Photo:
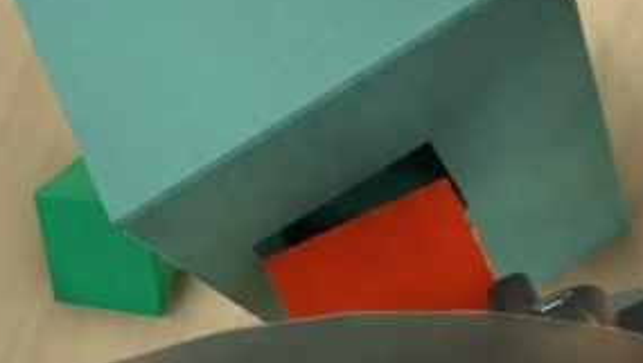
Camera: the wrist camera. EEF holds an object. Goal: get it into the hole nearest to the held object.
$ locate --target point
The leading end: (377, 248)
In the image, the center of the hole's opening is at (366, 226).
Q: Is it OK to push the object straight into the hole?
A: Not yet. Swing the object's tail end 6° to the right, pivoting on its leading end. Then slide it straight in.
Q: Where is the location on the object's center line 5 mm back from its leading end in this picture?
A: (388, 276)
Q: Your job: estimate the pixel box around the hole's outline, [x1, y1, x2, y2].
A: [249, 140, 469, 298]
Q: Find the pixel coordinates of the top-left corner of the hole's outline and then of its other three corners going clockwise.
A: (249, 248), (429, 140), (469, 206), (313, 298)
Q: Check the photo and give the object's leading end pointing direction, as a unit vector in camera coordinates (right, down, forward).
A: [-0.33, -0.85, 0.41]
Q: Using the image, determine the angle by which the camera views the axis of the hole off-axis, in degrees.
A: 67
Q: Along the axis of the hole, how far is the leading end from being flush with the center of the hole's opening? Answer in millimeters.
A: 4.2 mm
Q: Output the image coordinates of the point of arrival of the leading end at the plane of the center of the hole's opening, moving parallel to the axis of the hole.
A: (365, 226)
